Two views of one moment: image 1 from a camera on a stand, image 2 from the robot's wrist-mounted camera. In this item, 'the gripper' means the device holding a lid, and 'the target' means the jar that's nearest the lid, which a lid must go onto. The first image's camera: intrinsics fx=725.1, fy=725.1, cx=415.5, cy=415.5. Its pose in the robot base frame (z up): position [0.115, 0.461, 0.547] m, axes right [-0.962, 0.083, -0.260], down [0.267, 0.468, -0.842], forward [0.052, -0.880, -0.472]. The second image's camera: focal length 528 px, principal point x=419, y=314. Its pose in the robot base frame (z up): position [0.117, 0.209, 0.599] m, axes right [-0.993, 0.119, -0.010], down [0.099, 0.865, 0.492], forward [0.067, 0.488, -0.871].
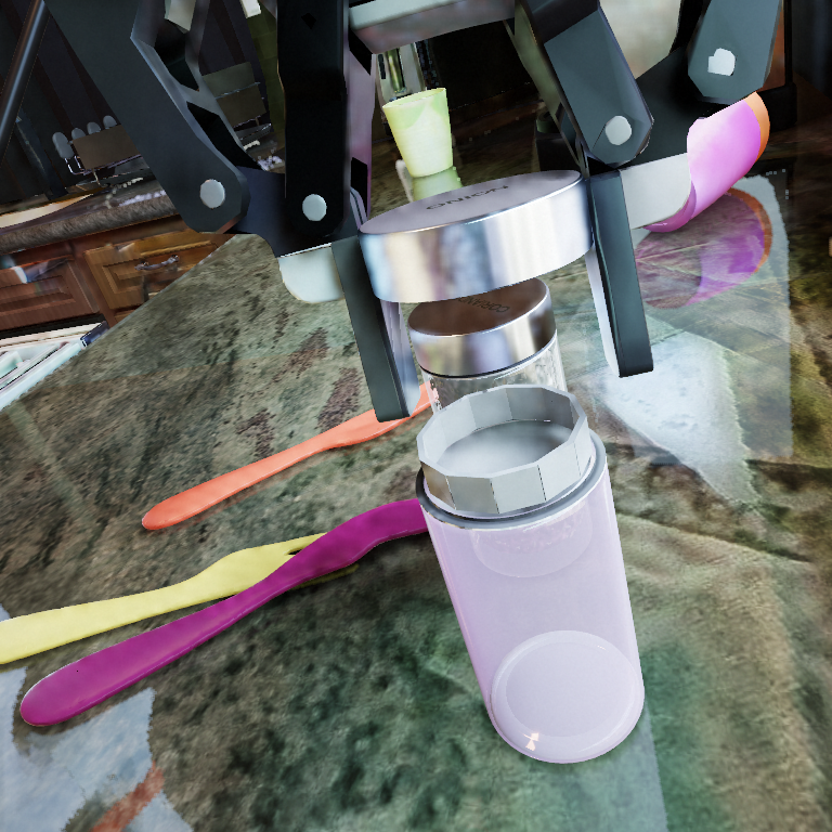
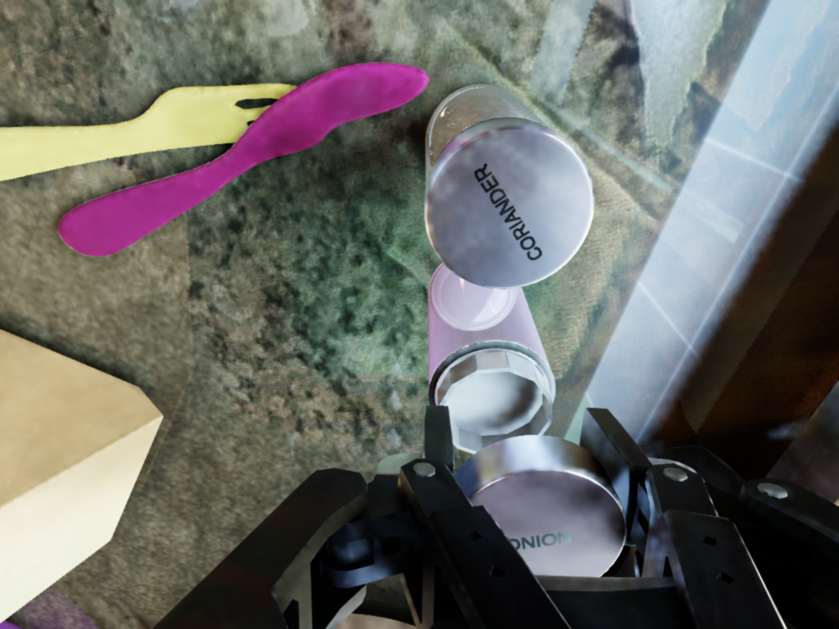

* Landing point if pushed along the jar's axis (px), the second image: x=508, y=412
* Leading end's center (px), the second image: x=527, y=502
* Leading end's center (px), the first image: x=481, y=264
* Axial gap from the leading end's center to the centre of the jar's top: 36.2 mm
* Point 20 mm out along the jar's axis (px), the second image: x=503, y=460
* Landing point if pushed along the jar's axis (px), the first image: x=516, y=420
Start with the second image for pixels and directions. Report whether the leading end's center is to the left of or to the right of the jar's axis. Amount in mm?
4.4 mm right
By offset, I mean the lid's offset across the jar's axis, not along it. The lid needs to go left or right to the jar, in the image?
Left
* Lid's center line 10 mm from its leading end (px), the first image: x=470, y=213
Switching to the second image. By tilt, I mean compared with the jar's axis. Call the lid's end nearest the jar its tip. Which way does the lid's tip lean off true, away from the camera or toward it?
Away
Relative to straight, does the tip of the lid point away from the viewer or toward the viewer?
away
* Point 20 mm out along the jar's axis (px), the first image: x=478, y=345
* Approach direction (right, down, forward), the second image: [0.01, -0.49, 0.87]
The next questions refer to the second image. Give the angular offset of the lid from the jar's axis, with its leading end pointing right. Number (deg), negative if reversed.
-2
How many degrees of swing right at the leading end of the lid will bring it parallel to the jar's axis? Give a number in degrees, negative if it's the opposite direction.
+2
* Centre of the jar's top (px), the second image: x=495, y=414
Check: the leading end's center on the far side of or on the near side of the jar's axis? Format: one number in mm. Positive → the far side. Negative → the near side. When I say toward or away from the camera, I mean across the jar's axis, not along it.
-0.2
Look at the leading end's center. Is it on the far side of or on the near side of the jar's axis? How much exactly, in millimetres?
0.2 mm to the near side
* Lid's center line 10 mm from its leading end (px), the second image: x=535, y=531
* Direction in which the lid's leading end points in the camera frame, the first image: [0.24, 0.89, 0.39]
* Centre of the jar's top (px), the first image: x=498, y=426
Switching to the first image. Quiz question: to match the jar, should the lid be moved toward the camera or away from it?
Toward it
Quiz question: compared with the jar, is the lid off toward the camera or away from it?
Away from it
